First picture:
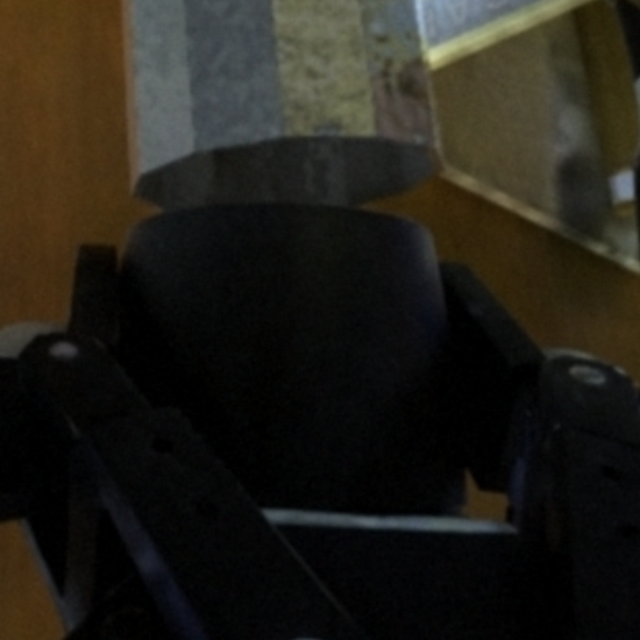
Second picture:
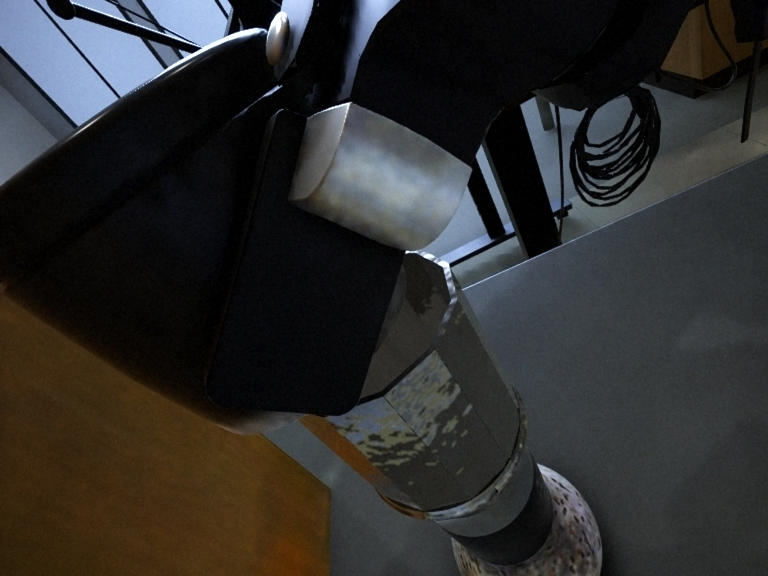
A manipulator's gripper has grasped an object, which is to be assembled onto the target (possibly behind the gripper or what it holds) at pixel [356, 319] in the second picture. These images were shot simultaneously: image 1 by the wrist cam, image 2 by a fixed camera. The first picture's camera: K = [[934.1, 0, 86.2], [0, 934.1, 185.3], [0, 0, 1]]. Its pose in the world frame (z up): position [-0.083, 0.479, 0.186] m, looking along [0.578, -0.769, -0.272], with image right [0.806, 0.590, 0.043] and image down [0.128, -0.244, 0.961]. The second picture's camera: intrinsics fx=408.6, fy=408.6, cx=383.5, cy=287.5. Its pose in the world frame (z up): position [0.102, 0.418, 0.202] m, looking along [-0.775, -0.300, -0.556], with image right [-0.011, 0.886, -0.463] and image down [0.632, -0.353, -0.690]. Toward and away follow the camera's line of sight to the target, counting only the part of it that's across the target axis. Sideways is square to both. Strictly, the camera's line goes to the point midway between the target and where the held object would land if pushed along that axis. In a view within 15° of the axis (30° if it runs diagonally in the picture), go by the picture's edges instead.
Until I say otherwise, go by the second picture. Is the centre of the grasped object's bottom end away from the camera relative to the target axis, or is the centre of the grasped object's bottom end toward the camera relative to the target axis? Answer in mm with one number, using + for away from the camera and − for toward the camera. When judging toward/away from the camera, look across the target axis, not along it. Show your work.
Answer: The second picture: leading end at (309, 331), target at (356, 319)
The first picture: leading end at (274, 235), target at (283, 185)
Let g be the gap along the axis, d the offset away from the second picture's camera, and s the offset to the right in the second picture
s ≈ -10.1 mm
In the second picture it looks 4.4 mm out along the axis: 0.82 g + 0.57 d + 0.04 s = 4.4
In the first picture it looks -2.5 mm across the axis (right is positive): -0.95 d + 0.3 s = -2.5
Solving: g = 6.2 mm, d = -0.6 mm
Answer: -0.6

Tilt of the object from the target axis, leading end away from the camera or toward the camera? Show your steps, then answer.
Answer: If it were straight, the object would be seen about 58° from end-on
It's seen about 63° from end-on
Its tail end leans 63 - 58 = 5° away from the camera, so its leading end points toward the camera
Answer: toward

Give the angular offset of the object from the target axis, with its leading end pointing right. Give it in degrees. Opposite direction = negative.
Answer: 2

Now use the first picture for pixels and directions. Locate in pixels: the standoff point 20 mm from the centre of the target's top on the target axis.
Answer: (296, 306)

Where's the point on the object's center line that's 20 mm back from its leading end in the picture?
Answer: (274, 353)

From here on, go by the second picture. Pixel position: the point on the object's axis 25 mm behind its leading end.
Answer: (229, 248)

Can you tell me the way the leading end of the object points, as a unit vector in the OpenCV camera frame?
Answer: [0.53, 0.70, 0.49]

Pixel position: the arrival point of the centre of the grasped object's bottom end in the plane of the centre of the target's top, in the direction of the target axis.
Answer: (324, 348)

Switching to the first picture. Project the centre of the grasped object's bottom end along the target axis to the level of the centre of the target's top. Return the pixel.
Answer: (270, 200)

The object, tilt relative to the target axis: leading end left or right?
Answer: right

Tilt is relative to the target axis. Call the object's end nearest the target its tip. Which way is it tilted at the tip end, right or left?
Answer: right
